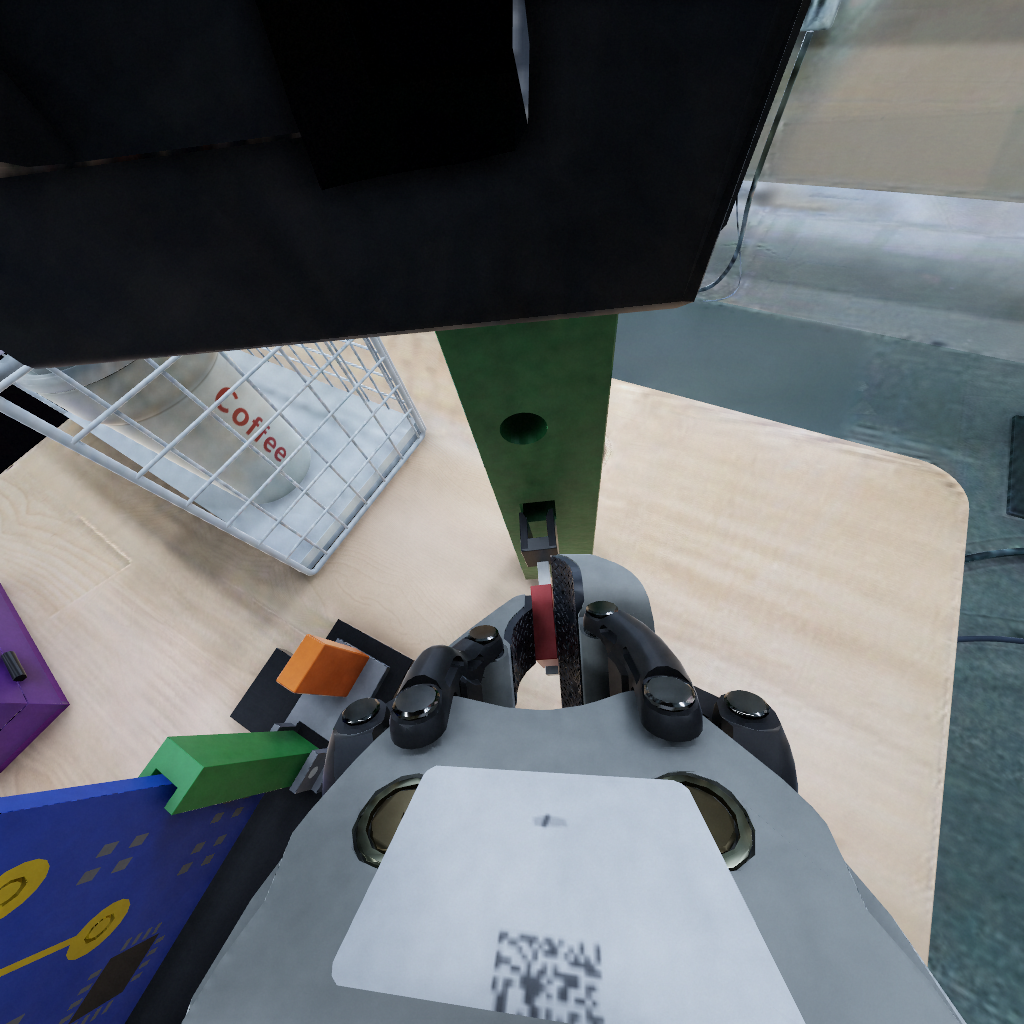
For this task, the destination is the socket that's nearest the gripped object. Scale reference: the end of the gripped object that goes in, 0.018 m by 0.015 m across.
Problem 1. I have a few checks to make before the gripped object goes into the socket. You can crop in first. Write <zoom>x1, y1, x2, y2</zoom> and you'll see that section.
<zoom>430, 480, 630, 680</zoom>
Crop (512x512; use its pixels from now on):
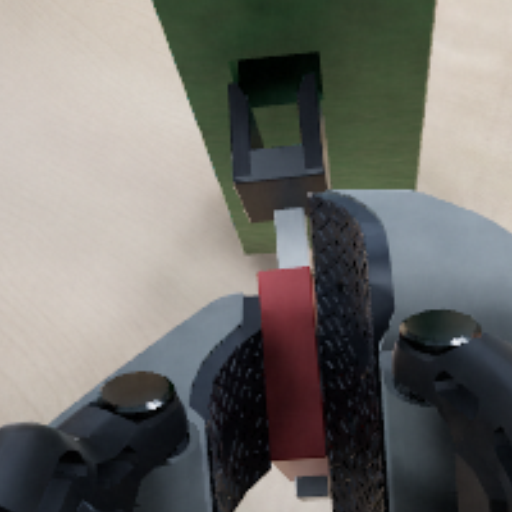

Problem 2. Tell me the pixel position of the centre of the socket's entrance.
[277, 81]

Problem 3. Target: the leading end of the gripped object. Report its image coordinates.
[277, 101]

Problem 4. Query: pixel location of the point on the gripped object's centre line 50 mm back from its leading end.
[301, 388]

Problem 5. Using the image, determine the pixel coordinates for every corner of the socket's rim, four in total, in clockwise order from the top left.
[227, 60], [319, 51], [323, 100], [240, 108]

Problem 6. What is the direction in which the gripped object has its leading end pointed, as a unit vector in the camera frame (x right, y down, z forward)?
[-0.04, -0.87, 0.49]

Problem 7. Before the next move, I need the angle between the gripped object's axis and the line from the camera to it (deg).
62°

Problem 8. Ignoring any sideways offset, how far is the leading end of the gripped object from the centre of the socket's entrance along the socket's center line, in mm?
5.9 mm

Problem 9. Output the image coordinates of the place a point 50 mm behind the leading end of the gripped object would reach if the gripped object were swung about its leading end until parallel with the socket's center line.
[299, 390]

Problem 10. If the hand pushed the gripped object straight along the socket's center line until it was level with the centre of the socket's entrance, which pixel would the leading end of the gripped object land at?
[275, 72]

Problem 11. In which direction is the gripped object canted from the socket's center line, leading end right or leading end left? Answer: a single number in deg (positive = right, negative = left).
0

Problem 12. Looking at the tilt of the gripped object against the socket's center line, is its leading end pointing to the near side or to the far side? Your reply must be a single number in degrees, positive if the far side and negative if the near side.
1

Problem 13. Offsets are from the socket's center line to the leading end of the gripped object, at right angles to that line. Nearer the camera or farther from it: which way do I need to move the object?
Farther from it.

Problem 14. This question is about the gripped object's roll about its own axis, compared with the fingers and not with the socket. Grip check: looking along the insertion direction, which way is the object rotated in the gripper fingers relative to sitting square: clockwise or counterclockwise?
Counterclockwise
